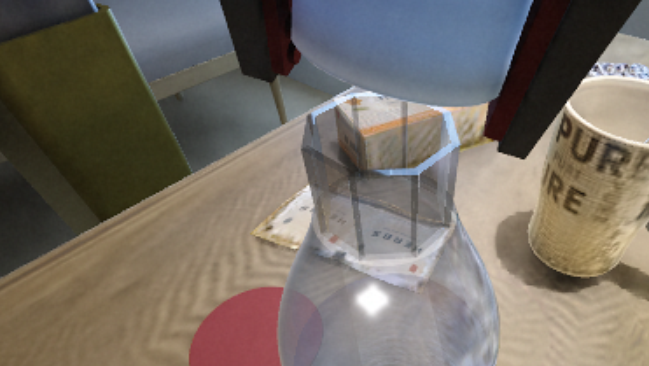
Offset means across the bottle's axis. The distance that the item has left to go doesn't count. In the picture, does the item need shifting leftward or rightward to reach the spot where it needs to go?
It needs shifting leftward.
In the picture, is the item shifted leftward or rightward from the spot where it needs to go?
It's shifted rightward.
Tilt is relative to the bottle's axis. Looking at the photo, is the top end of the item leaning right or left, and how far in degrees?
Right, 12.6°
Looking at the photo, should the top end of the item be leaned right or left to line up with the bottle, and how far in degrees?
Left, 12.6°
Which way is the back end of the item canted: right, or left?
It's canted right.
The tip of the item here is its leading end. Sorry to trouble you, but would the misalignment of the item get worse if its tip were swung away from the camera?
No
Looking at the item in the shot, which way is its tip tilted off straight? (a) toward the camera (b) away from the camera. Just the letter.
a
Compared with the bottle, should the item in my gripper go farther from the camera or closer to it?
It should go closer to the camera.
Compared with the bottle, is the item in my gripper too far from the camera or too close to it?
It's too far from the camera.
